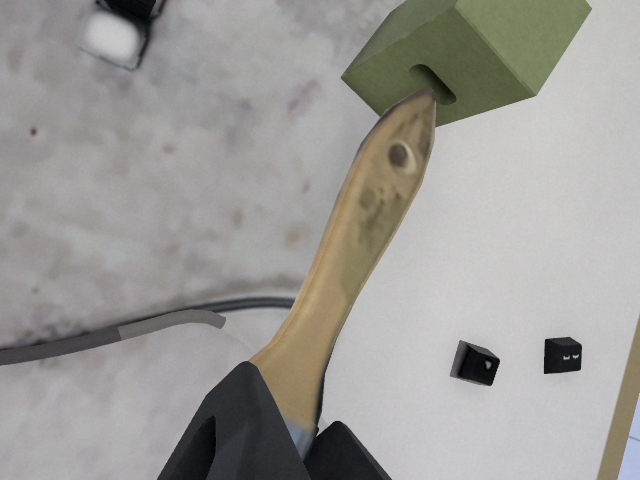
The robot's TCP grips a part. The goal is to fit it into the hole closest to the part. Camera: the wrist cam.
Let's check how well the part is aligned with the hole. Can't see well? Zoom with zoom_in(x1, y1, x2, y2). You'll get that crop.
zoom_in(320, 10, 520, 210)
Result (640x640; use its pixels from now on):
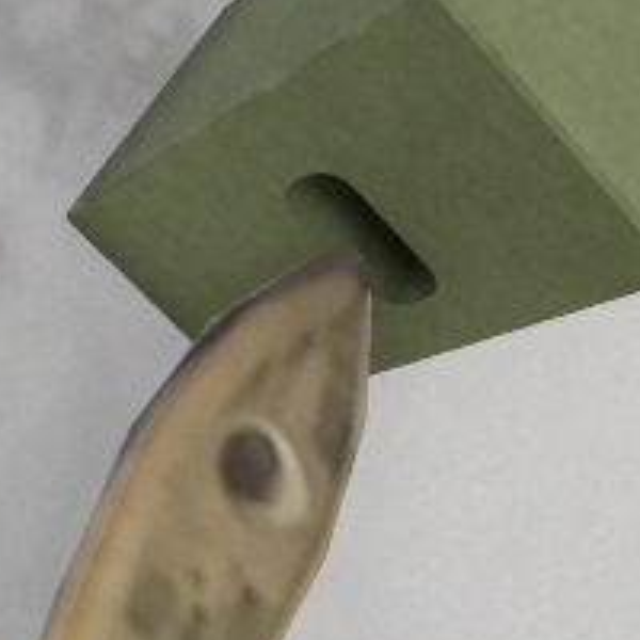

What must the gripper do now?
Tilt the part's tail end 7 degrees to the left and 15 degrees away from the viewer, pivoting on its leading end. Then slide it straight in.

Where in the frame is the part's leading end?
(344, 259)

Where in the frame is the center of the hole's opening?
(359, 240)

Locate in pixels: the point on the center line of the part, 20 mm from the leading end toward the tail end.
(282, 392)

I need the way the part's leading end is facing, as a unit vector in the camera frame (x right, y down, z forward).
[0.40, -0.78, 0.47]

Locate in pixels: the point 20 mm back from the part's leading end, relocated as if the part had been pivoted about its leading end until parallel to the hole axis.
(243, 402)

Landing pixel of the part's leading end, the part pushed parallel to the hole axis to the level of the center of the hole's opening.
(360, 237)

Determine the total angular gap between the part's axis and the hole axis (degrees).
16
